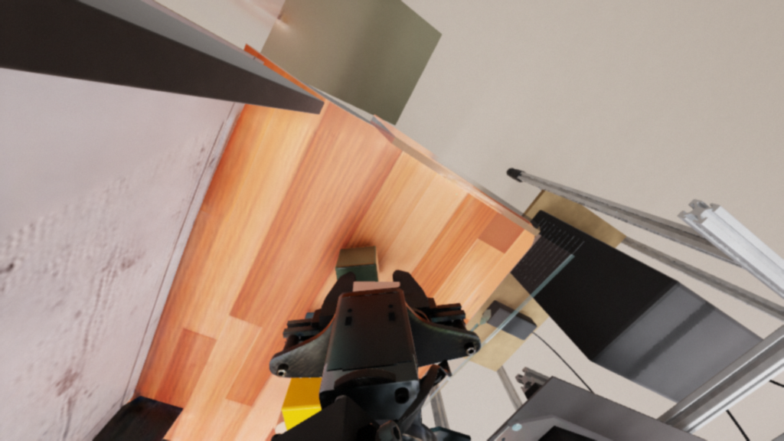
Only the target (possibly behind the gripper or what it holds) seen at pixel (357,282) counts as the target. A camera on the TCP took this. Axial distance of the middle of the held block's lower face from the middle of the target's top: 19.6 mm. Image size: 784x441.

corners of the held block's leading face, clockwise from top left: (353, 280), (399, 280), (396, 316), (353, 317)
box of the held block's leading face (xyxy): [353, 280, 399, 317]
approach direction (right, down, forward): [-0.06, -0.36, 0.93]
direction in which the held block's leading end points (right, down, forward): [-0.07, -0.37, 0.93]
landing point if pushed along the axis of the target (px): (375, 282)
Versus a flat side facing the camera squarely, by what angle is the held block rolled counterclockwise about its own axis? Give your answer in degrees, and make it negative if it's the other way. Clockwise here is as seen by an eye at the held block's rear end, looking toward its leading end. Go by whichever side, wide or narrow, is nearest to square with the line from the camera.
-3
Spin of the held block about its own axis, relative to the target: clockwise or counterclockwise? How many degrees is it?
clockwise, 8 deg
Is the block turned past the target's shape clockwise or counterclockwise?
clockwise
